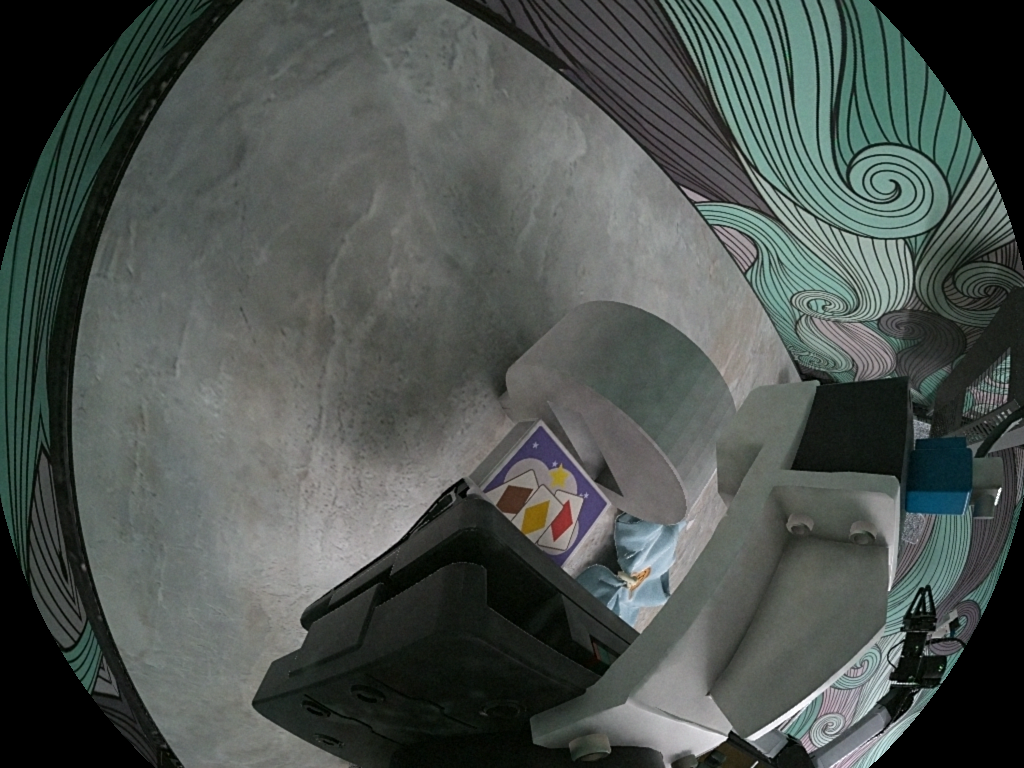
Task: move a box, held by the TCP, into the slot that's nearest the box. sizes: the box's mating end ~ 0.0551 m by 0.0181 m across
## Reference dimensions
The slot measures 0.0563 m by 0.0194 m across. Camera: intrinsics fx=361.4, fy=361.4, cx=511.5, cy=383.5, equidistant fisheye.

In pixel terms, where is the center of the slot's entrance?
(588, 453)
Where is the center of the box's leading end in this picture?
(567, 461)
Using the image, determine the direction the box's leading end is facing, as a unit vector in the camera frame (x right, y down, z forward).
[0.64, -0.65, 0.41]
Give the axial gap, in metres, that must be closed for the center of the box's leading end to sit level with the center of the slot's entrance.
0.0049 m
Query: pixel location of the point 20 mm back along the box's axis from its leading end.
(540, 495)
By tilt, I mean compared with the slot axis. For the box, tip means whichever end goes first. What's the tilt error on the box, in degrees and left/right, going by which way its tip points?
4° left
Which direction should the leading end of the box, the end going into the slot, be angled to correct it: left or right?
right
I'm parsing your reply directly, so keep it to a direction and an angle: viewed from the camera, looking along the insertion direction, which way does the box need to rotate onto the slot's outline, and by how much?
clockwise 19°
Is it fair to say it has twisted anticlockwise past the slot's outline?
Yes
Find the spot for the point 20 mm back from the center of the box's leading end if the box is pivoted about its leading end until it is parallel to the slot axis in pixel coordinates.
(537, 494)
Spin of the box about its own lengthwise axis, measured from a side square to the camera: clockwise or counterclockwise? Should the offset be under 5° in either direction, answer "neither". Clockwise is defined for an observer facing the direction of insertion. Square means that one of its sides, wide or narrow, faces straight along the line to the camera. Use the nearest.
Clockwise
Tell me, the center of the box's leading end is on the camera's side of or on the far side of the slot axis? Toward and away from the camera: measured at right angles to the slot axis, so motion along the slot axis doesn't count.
Far side
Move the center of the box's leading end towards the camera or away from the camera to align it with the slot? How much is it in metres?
0.0141 m towards
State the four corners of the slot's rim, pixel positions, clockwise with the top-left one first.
(546, 399), (581, 413), (624, 497), (594, 481)
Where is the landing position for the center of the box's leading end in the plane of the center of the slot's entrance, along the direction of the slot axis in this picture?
(574, 454)
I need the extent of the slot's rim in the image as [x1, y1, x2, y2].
[546, 399, 624, 497]
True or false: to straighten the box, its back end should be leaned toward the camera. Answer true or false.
false
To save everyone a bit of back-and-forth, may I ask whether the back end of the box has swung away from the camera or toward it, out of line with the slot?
Toward
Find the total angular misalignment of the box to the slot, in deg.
7
